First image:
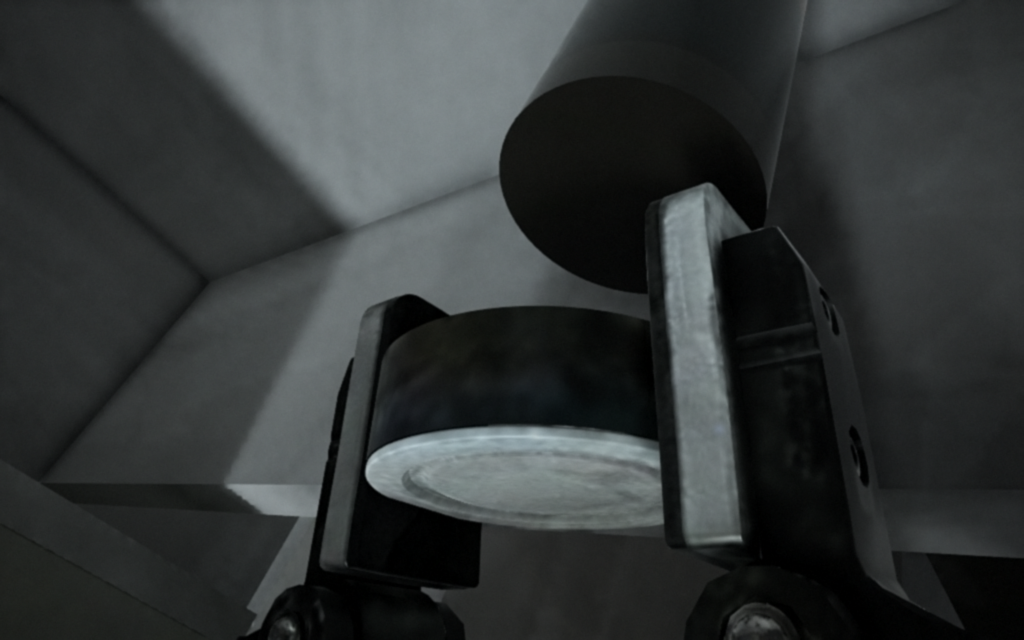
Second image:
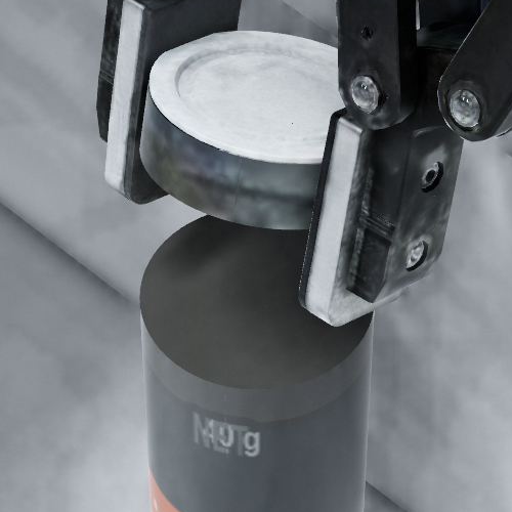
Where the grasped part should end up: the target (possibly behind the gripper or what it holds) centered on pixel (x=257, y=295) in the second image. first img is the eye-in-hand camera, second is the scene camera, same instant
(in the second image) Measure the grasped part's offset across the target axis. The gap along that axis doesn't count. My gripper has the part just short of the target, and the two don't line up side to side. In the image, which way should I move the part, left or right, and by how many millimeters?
Left, 1.0 mm

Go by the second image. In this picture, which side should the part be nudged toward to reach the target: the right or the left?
It should be nudged toward the left.

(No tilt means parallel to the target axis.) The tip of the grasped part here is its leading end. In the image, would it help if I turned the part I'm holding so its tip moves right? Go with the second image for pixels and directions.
Yes

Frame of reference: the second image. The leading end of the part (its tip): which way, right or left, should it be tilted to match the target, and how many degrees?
Right, 8°

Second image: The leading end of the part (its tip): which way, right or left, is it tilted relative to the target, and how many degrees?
Left, 8°

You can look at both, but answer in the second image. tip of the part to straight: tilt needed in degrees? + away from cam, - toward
+18°
